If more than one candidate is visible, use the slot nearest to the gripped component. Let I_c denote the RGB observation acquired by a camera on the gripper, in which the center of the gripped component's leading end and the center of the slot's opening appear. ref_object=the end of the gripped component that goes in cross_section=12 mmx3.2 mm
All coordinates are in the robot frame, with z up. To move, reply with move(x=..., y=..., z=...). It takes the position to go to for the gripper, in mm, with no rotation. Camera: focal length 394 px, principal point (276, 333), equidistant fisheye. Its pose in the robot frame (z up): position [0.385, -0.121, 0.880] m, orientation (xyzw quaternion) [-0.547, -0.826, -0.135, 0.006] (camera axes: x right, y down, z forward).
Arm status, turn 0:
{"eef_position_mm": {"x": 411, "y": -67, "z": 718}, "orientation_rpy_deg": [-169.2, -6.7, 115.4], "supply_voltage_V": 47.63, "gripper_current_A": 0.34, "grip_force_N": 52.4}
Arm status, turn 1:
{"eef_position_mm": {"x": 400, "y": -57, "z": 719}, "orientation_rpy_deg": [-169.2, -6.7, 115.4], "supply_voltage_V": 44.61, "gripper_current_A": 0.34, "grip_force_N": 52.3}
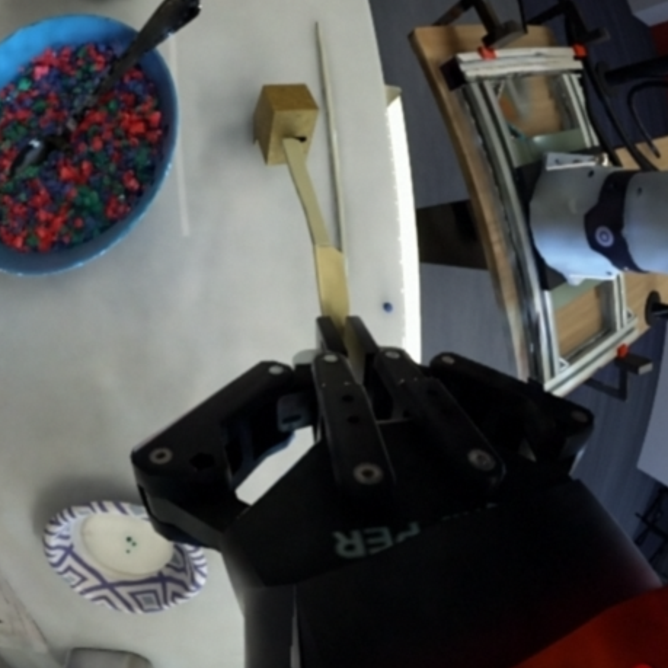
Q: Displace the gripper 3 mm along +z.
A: move(x=400, y=-57, z=722)
